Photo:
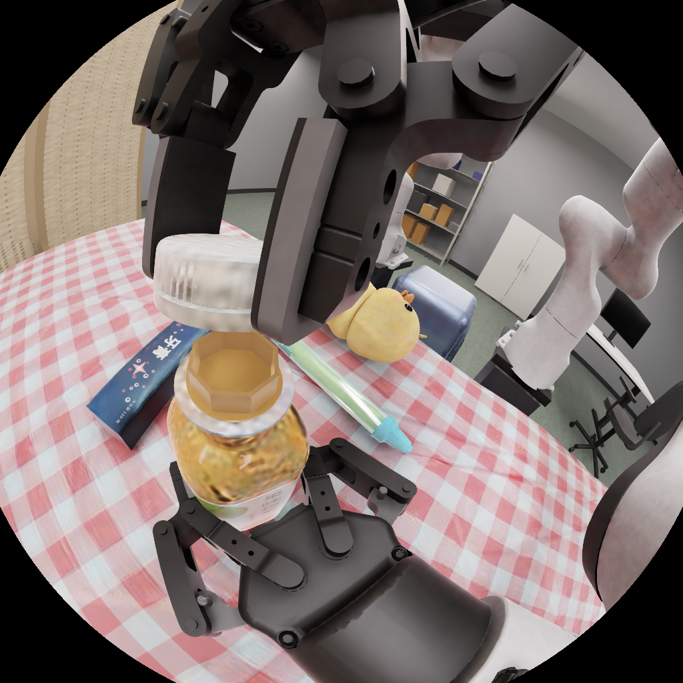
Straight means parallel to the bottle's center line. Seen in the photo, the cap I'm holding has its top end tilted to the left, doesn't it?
No
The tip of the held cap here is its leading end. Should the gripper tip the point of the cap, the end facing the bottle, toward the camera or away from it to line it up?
Away from it
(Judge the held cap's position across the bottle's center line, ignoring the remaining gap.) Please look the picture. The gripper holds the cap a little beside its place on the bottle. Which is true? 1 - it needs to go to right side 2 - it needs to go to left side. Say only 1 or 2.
1
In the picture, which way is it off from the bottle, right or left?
left
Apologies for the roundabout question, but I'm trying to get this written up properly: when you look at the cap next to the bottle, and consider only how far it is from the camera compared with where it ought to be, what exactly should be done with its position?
Move it farther from the camera
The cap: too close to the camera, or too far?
Too close
